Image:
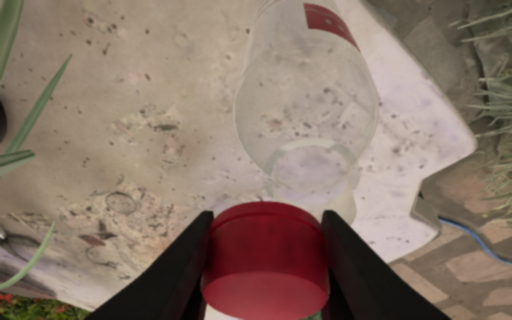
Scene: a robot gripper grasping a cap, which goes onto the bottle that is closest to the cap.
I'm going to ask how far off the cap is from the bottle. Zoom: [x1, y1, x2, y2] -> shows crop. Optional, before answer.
[150, 60, 410, 320]
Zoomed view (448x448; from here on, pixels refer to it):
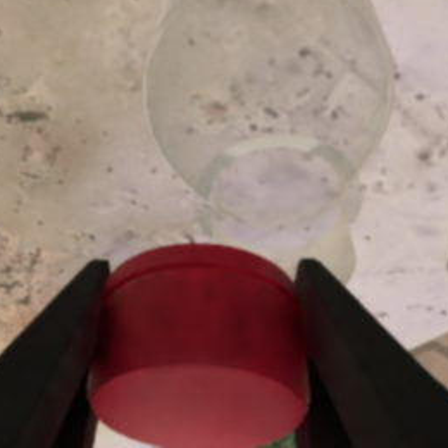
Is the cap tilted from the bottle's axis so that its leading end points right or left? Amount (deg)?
0°
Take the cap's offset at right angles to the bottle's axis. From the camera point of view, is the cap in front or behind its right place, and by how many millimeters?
In front, 1.6 mm
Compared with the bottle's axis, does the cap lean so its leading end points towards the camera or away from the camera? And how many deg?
4° towards
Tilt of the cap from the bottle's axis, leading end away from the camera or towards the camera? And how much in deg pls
4° towards
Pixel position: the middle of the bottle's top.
(283, 266)
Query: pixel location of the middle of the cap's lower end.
(200, 303)
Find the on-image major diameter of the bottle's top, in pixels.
145
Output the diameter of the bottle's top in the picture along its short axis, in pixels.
93
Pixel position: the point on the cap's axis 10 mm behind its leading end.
(198, 361)
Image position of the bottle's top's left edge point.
(211, 267)
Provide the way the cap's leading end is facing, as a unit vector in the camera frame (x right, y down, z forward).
[0.05, -0.70, 0.72]
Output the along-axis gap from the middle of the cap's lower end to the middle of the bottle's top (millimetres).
9.0
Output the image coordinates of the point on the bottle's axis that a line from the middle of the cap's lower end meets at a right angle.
(287, 309)
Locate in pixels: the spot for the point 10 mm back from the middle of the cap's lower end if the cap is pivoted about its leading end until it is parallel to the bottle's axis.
(197, 359)
